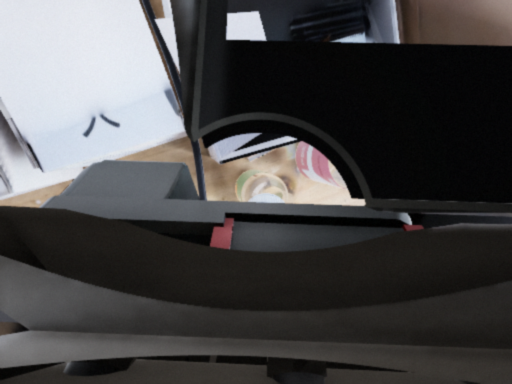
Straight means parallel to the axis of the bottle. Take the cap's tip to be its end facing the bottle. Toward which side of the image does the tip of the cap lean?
Right

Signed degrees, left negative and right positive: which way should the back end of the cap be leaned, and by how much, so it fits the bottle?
+15.7°

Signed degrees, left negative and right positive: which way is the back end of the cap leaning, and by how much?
-15.7°

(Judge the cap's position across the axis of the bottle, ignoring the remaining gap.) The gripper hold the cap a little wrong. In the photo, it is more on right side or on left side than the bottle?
Left side
